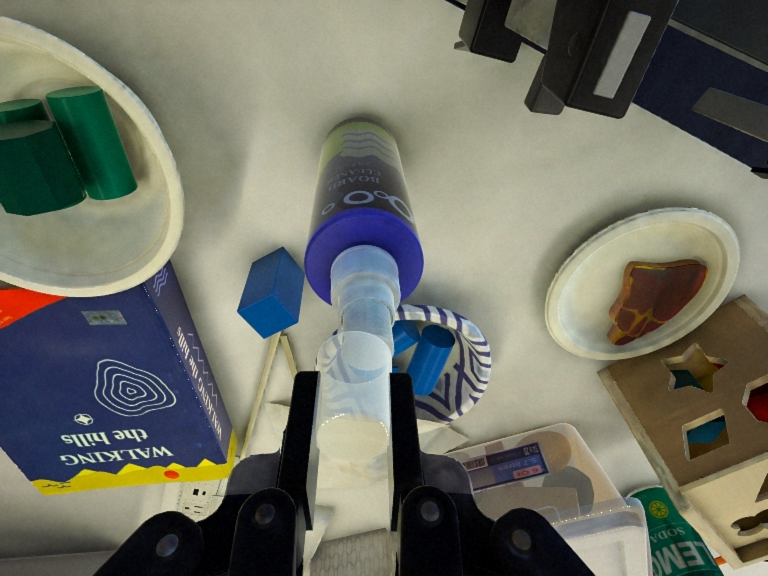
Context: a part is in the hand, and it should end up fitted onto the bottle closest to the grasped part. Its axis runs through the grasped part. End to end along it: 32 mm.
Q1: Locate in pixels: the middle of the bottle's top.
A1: (368, 353)
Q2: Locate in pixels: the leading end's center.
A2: (354, 359)
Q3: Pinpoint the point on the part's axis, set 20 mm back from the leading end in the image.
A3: (353, 406)
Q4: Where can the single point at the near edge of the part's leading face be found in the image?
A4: (353, 330)
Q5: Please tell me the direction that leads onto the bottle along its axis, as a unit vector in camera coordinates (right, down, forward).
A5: [-0.05, -0.59, 0.81]
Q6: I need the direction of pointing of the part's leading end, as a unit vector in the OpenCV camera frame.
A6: [-0.04, -0.57, 0.82]
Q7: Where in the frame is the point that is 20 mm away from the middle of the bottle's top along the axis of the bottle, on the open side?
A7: (370, 400)
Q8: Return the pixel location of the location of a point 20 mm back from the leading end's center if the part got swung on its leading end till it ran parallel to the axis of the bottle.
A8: (354, 407)
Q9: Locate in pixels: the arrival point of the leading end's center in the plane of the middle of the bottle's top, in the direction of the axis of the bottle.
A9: (354, 356)
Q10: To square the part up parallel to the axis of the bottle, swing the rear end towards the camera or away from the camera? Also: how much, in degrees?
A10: 2 deg away
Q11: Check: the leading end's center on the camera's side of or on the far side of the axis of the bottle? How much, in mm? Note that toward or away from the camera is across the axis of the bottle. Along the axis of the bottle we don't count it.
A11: 1.4 mm to the far side
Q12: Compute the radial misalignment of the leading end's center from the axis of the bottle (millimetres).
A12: 4.8
